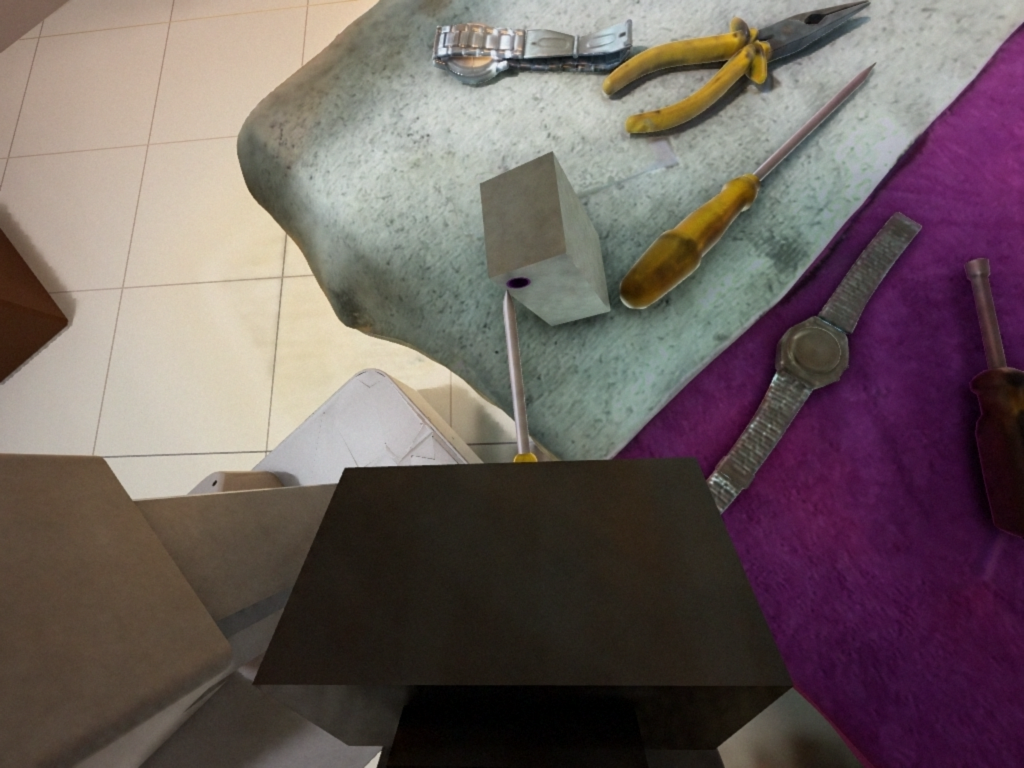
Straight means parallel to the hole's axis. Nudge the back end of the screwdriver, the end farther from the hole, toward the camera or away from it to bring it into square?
Toward the camera
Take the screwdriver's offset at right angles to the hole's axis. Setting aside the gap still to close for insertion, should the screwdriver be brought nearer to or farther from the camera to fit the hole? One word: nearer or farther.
nearer
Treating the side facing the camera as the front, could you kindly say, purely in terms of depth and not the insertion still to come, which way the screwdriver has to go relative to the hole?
Toward the front
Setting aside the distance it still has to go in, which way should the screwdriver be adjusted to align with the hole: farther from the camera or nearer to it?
Nearer
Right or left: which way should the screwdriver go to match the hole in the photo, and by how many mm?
Right, 5.2 mm
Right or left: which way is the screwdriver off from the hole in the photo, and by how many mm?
Left, 5.2 mm
